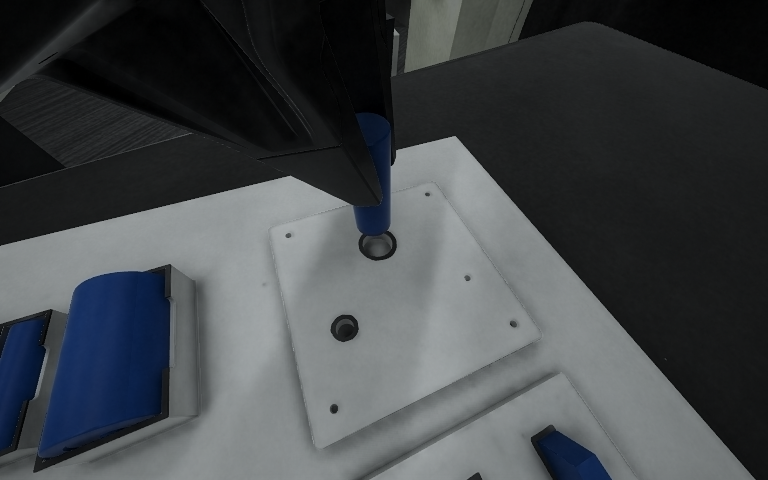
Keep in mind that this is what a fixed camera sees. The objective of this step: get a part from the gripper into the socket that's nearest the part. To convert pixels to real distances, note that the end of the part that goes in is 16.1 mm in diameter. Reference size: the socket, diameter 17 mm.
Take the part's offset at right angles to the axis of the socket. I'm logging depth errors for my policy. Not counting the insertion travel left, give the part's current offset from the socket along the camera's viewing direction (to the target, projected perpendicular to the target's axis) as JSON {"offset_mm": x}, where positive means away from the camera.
{"offset_mm": -6}

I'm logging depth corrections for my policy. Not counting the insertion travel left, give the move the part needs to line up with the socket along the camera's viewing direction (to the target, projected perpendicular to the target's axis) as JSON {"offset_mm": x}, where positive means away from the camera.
{"offset_mm": 6}

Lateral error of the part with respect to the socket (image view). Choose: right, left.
Left

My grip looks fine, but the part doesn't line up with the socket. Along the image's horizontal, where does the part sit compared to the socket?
To the left of it.

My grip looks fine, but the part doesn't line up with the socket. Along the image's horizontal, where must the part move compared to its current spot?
To the right of it.

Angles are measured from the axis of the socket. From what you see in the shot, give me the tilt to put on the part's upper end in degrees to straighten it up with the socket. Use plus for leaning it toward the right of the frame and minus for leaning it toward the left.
4°

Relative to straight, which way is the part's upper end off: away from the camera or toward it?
Its upper end is off toward the camera.

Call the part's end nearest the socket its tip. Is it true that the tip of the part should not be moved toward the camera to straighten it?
No
